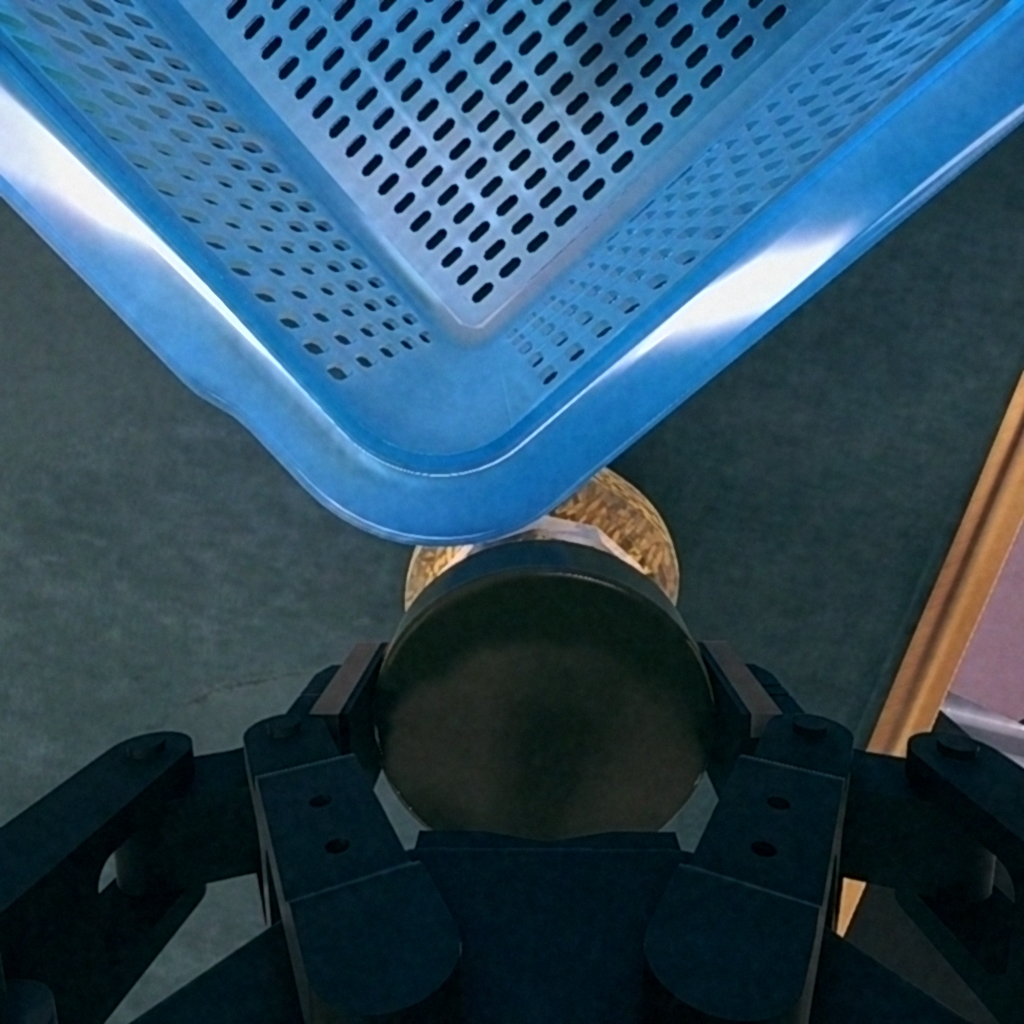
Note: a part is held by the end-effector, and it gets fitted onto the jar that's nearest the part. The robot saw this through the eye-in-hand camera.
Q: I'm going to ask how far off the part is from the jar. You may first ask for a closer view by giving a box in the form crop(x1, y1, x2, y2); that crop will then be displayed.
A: crop(280, 410, 820, 950)
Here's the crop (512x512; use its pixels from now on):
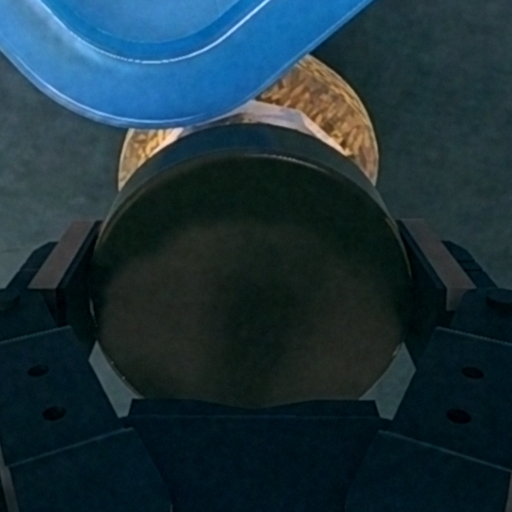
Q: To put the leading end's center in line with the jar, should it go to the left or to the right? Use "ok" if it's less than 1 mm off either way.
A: ok
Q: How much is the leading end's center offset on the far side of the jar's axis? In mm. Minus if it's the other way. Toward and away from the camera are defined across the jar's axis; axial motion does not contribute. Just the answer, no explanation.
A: +0.4
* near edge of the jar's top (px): (245,113)
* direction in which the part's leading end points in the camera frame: [0.03, -0.28, 0.96]
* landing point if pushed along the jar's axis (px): (247,228)
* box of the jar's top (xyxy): [133, 114, 365, 330]
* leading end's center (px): (247,258)
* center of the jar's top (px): (248,226)
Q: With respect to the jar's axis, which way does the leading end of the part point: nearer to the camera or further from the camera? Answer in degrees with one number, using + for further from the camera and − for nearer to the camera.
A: -3
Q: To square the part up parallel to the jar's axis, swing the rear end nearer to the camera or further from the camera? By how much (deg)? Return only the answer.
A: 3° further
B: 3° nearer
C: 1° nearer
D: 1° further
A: B
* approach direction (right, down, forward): [0.03, -0.23, 0.97]
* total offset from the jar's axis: 0.5 mm
